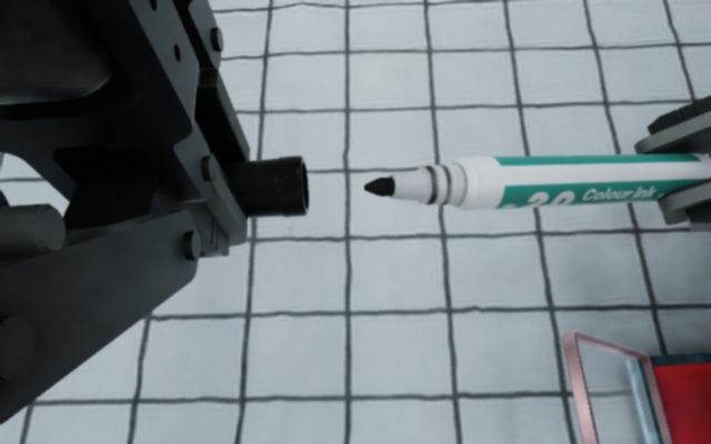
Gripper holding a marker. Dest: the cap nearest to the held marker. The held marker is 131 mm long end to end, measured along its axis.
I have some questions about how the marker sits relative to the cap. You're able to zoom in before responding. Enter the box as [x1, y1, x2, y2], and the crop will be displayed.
[230, 50, 430, 250]
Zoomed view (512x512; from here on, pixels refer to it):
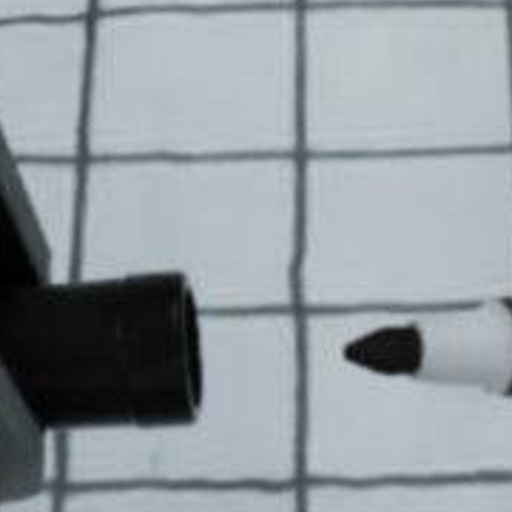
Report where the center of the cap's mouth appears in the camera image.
(193, 348)
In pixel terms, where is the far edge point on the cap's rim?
(199, 348)
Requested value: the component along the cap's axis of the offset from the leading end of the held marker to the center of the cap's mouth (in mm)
15.8
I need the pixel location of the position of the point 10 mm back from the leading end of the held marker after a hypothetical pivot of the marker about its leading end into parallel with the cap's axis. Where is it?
(437, 346)
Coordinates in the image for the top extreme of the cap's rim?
(188, 286)
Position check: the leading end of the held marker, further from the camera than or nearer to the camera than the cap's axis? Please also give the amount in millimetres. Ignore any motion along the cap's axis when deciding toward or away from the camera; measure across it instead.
Hard to tell from this view: probably between 5.0 mm further and 16.0 mm further. I'd look again from closer, or from another side.
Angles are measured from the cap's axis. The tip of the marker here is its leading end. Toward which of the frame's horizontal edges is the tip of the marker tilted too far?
Toward the top edge
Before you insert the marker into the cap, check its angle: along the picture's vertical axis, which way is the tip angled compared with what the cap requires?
Up
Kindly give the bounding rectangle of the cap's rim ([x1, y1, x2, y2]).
[184, 286, 201, 409]
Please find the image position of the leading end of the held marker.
(345, 352)
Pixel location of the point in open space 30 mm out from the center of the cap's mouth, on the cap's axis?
(481, 328)
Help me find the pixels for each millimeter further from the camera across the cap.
1.1
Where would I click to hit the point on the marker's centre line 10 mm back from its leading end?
(428, 349)
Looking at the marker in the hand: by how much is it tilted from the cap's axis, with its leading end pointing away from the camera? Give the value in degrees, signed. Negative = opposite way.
-22
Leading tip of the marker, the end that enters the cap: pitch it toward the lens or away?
Away
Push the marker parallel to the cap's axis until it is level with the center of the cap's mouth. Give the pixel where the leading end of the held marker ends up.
(201, 362)
